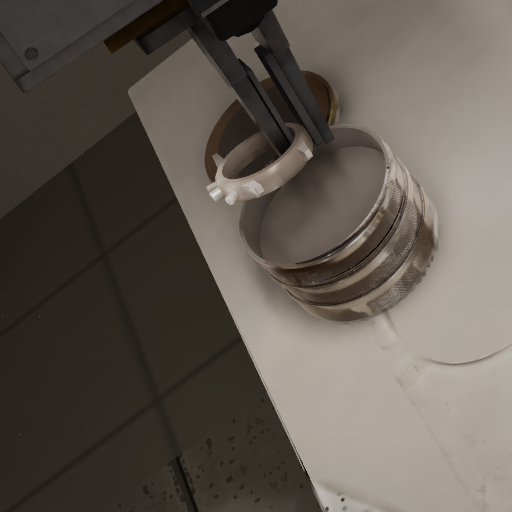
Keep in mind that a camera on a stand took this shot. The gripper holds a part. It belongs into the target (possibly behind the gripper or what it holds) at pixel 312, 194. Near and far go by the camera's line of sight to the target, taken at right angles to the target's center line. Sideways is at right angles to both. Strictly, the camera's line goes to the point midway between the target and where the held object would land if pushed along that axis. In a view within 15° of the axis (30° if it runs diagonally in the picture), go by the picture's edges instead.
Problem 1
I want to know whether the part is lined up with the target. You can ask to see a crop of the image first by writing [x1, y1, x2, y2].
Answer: [140, 80, 440, 380]
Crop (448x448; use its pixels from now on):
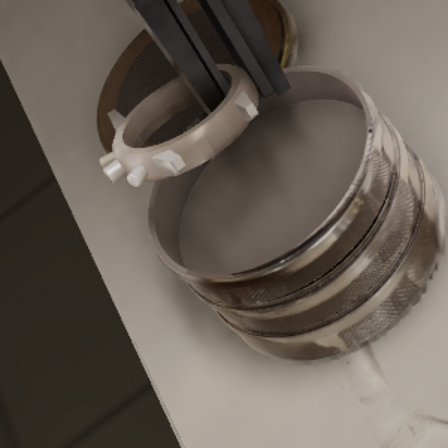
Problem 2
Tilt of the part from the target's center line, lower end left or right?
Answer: Left
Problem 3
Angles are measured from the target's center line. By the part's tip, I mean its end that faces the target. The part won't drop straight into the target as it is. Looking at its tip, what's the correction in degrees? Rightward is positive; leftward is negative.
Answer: +9°
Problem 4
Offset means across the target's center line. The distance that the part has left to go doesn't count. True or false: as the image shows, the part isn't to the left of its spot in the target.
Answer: False
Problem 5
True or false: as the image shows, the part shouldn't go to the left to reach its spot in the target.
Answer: True
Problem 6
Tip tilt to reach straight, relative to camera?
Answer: 15° away from the camera.
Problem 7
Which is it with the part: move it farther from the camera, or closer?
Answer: Move it closer to the camera, 8.7 mm.
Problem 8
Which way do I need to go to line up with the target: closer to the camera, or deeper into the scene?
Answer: Closer to the camera.
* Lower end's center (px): (193, 135)
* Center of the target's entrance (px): (257, 170)
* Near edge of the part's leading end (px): (217, 157)
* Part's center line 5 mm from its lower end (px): (184, 120)
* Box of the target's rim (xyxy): [153, 70, 367, 273]
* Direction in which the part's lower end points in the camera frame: [0.50, 0.75, 0.43]
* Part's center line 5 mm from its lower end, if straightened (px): (183, 124)
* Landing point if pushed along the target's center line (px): (225, 170)
